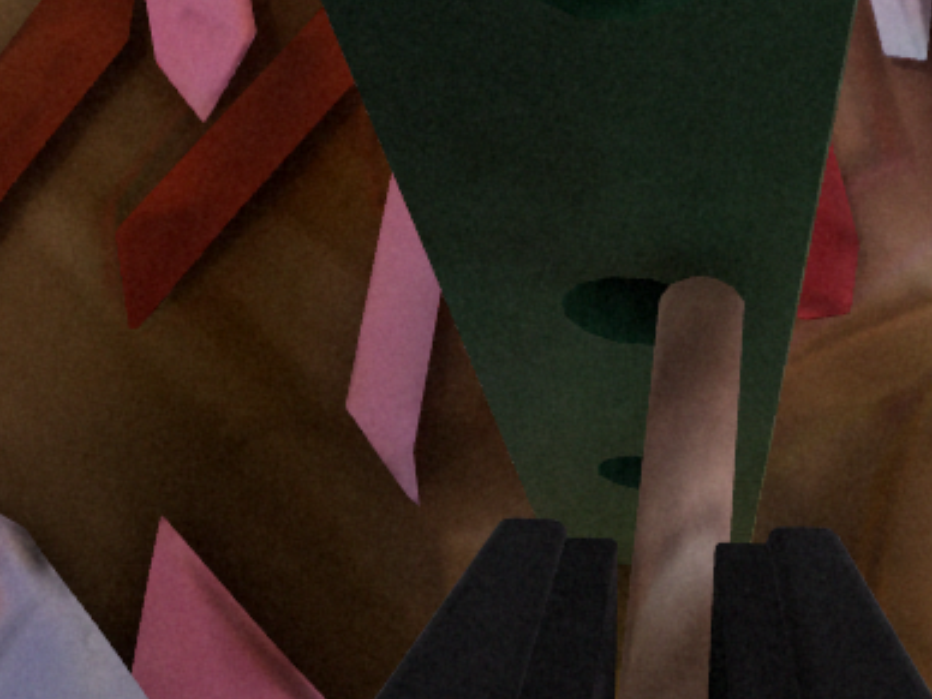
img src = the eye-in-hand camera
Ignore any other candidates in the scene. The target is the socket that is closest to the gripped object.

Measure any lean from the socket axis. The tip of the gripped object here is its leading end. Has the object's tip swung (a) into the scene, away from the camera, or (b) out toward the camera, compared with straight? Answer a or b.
a

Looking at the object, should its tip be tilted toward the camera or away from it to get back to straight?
toward

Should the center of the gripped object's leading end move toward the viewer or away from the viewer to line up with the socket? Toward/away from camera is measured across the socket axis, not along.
Away

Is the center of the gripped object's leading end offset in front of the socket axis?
Yes

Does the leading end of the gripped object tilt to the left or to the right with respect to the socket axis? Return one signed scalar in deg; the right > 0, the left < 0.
-0.2

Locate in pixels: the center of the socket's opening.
[634, 312]

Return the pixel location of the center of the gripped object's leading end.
[702, 301]

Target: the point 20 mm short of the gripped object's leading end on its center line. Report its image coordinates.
[684, 509]

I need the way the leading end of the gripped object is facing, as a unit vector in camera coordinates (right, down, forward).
[0.09, -0.87, 0.49]

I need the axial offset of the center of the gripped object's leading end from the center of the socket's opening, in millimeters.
2

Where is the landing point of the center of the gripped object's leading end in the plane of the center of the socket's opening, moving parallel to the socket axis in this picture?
[704, 274]

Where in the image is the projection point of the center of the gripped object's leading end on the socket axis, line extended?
[631, 338]
